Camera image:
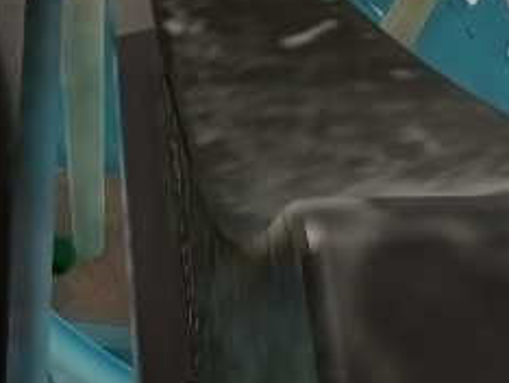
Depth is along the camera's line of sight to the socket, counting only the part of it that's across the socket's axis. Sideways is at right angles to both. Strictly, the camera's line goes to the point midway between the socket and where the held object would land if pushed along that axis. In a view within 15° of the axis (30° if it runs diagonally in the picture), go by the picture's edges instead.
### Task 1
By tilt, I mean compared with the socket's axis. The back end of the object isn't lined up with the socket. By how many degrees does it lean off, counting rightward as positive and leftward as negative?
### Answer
-6°
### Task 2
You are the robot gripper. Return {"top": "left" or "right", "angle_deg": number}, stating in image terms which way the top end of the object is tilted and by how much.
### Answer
{"top": "left", "angle_deg": 6}
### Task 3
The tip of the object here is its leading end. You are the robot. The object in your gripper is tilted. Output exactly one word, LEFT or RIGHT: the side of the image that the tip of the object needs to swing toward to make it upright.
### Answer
LEFT
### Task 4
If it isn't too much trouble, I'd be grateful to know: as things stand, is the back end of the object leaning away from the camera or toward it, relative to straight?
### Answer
Toward
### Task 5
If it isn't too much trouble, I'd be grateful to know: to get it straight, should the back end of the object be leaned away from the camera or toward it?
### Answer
Away
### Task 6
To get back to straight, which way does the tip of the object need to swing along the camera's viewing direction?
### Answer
Toward the camera
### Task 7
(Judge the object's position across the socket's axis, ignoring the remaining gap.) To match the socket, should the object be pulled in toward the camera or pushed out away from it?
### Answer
Pulled in
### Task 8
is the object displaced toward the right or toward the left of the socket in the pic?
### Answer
toward the right
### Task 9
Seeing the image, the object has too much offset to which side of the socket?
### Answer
The right
